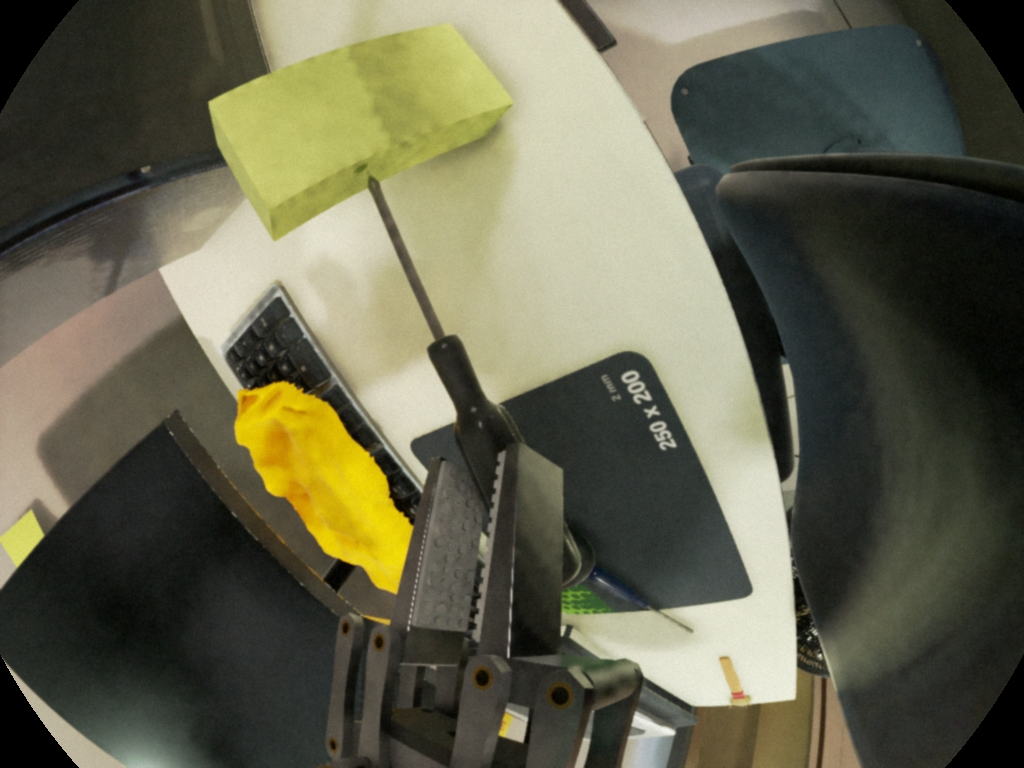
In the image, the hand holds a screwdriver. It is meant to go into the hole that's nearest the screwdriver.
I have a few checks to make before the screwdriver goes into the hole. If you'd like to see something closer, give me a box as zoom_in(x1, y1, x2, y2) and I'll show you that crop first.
zoom_in(320, 150, 420, 250)
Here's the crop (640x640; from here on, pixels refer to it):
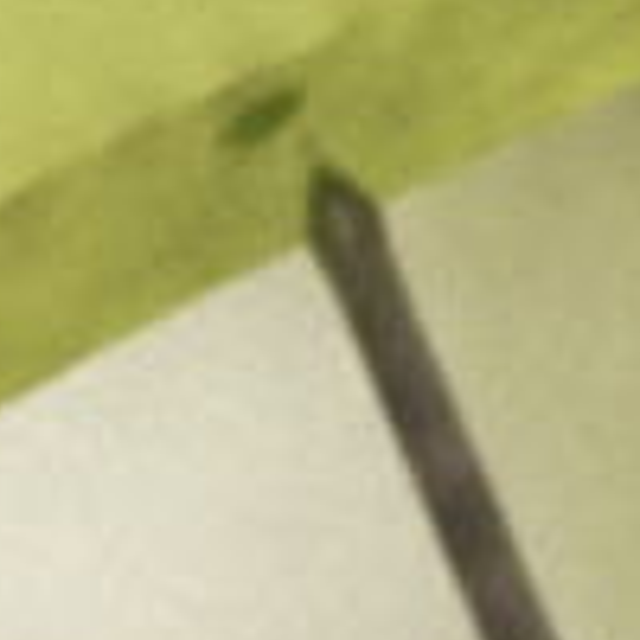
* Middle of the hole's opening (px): (261, 120)
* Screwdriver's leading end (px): (302, 126)
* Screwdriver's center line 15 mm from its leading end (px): (397, 354)
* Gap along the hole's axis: 1.7 mm
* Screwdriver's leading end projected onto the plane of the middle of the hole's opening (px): (286, 103)
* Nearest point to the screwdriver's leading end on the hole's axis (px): (276, 143)
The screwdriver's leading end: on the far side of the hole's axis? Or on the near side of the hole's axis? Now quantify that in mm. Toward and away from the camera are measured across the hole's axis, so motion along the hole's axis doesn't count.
0.1 mm to the far side
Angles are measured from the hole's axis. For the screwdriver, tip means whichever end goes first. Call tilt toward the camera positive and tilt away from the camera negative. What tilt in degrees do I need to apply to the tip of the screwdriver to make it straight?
+8°
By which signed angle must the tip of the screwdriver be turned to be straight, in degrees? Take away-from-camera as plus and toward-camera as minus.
-8°
